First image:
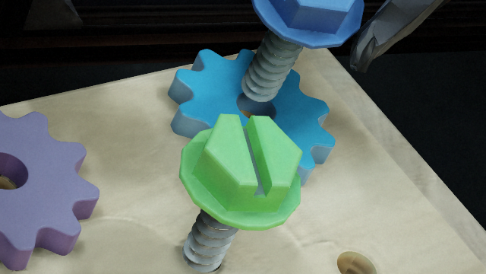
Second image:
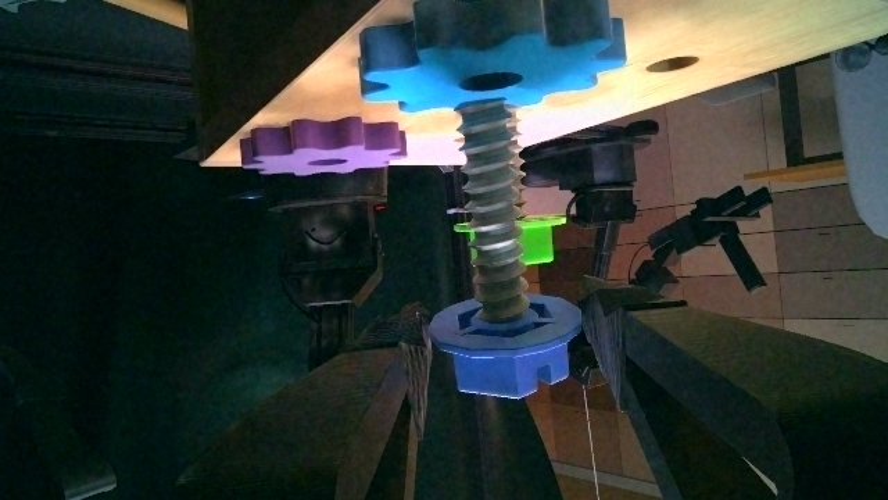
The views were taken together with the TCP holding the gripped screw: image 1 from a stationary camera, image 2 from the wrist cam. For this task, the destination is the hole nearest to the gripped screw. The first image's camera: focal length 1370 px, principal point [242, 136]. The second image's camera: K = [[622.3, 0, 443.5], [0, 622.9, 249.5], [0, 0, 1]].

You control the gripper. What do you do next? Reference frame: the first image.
Tilt the gripped screw's rear end 14° away from the viewer, pivoting on its leading end. Move the gripped screw 3 mm to the right and 3 mm toward the viewer. Then slide it straight in.
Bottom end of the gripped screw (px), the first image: [256, 89]
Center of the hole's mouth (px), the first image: [256, 106]
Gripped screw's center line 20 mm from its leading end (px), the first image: [275, 52]
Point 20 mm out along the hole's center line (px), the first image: [280, 60]
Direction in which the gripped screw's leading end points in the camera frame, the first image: [-0.29, 0.51, 0.81]
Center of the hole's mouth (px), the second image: [490, 82]
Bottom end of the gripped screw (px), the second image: [479, 99]
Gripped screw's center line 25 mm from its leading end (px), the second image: [491, 221]
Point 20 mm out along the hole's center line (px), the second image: [499, 179]
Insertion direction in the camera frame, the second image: [-0.10, -1.00, 0.01]
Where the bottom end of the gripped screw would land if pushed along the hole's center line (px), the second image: [477, 80]
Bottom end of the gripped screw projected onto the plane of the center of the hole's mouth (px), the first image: [251, 98]
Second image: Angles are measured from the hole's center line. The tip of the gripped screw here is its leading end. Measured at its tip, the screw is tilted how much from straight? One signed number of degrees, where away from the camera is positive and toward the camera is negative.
-14°
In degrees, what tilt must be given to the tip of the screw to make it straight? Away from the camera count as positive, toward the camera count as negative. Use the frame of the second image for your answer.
+14°
